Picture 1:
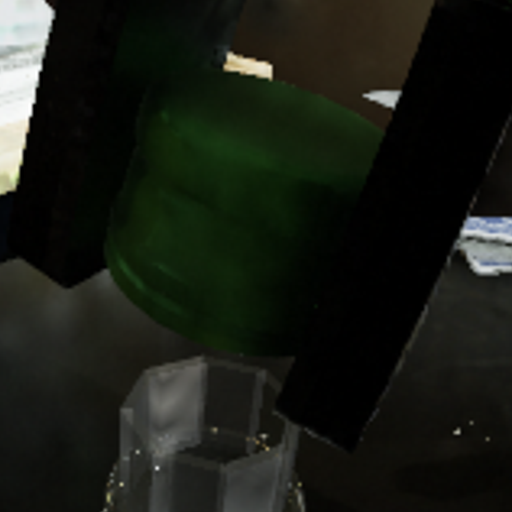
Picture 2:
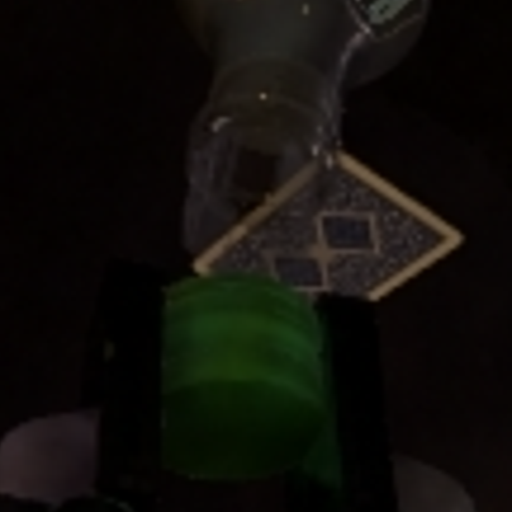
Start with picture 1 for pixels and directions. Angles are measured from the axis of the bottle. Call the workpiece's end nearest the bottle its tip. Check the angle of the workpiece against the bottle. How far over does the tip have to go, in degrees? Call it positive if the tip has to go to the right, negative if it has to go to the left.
+12°

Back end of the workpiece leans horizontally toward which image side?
Right

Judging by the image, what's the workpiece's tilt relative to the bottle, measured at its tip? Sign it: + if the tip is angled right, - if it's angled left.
-12°
